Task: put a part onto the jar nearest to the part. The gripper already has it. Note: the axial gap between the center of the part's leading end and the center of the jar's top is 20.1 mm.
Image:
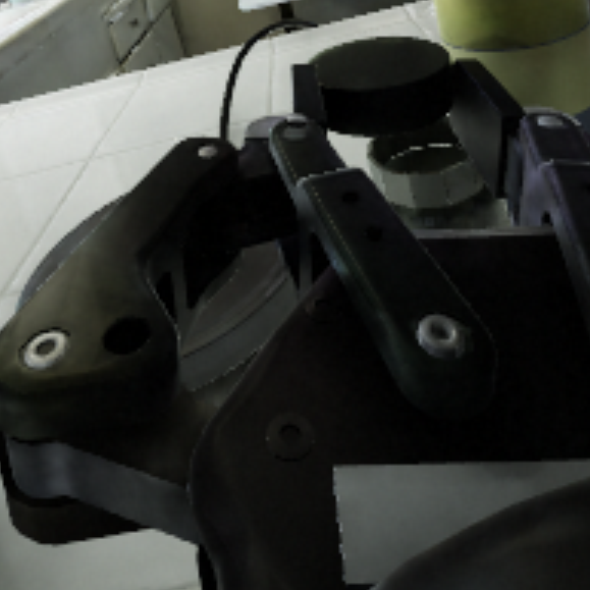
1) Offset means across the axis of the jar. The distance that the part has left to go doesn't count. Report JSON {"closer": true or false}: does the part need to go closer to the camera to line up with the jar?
{"closer": false}
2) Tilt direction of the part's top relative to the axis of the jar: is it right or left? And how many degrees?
Right, 5°
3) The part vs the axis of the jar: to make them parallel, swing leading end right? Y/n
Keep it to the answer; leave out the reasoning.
Yes
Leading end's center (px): [380, 103]
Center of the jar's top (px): [424, 142]
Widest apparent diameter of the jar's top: 119 px
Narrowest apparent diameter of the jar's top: 60 px
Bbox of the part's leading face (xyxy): [309, 75, 455, 138]
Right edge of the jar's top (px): [485, 131]
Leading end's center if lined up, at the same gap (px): [412, 86]
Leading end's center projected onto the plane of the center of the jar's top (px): [393, 160]
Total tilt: 5°
